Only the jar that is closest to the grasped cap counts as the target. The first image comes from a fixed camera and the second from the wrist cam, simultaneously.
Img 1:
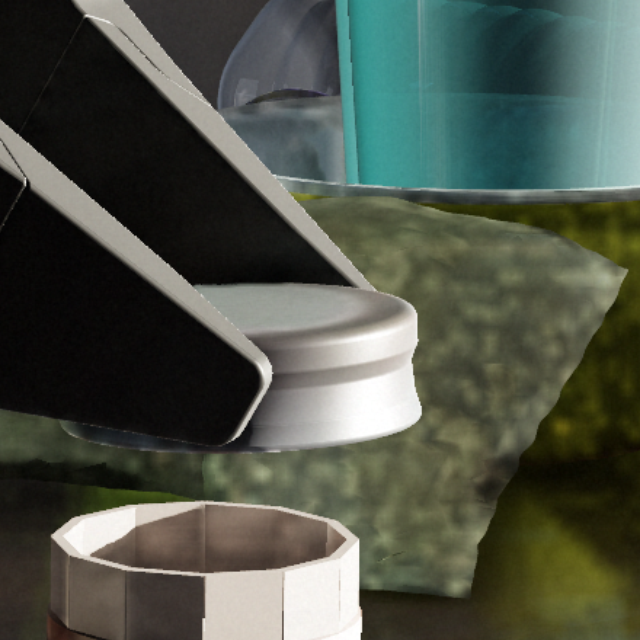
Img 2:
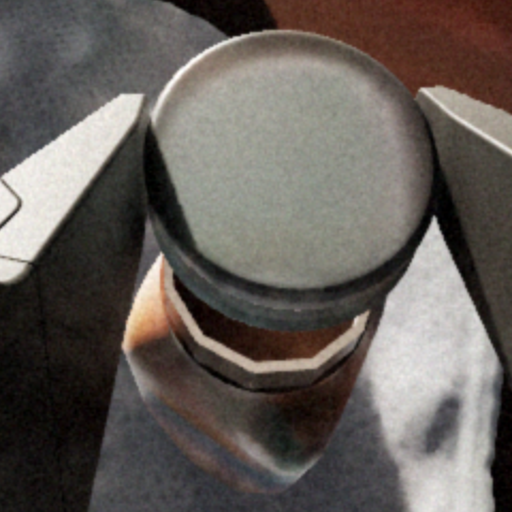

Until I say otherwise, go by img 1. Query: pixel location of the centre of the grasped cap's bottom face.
(240, 419)

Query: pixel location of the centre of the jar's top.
(205, 537)

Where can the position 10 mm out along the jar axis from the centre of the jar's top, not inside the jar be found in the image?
(206, 454)

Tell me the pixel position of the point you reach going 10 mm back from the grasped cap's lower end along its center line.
(238, 335)

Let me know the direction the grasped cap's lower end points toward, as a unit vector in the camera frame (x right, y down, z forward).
[0.02, 0.98, 0.19]

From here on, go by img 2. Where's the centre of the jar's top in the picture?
(270, 253)

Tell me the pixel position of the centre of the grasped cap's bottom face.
(283, 185)

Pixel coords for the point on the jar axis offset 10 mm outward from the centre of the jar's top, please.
(275, 227)

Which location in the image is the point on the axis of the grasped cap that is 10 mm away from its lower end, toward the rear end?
(289, 154)

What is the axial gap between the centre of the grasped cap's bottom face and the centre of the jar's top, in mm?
14.8 mm

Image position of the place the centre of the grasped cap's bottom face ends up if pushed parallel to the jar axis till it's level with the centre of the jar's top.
(275, 227)

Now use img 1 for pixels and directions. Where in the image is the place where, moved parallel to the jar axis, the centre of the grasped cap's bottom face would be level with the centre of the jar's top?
(238, 543)

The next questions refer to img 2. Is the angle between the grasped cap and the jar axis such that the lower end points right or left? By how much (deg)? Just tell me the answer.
Right, 0.6 deg

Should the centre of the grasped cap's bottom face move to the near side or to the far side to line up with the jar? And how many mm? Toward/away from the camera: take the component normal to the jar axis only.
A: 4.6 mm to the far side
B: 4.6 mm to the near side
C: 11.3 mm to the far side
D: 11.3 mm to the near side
B

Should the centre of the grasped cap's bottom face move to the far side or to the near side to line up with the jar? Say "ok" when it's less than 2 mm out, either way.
Near side

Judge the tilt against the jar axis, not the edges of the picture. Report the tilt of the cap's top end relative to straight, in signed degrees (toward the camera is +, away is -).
+3.1°

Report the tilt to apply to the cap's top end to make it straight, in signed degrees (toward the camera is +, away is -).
-3.1°
